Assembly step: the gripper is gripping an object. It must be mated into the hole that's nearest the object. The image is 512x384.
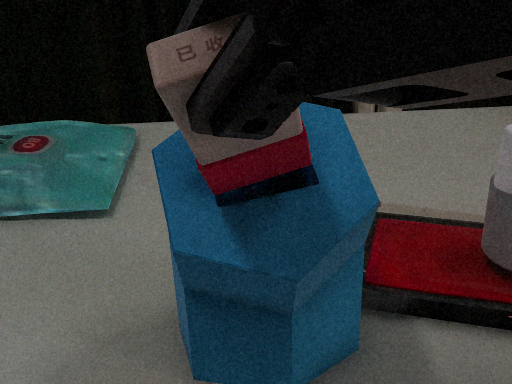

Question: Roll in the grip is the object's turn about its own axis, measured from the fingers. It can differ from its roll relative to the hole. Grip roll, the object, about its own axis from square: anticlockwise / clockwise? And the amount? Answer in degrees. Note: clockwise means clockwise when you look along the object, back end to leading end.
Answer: anticlockwise, 1°
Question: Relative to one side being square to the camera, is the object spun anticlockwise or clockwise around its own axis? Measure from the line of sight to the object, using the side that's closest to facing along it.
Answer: clockwise
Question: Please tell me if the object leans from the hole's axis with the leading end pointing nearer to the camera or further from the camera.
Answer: further
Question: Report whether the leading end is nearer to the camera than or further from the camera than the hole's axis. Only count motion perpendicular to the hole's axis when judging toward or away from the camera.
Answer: further
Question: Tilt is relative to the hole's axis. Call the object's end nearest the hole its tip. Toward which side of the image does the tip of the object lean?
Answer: Right
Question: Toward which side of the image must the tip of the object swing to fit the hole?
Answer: Left
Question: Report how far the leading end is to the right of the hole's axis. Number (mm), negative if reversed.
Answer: -2.1
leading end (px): (256, 160)
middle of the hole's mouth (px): (262, 174)
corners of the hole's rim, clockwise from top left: (206, 165), (304, 143), (319, 183), (217, 207)
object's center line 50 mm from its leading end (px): (226, 78)
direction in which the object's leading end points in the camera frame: [0.16, 0.39, 0.91]
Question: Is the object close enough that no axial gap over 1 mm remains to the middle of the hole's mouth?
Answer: no
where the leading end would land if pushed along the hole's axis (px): (256, 170)
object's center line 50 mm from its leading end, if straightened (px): (256, 59)
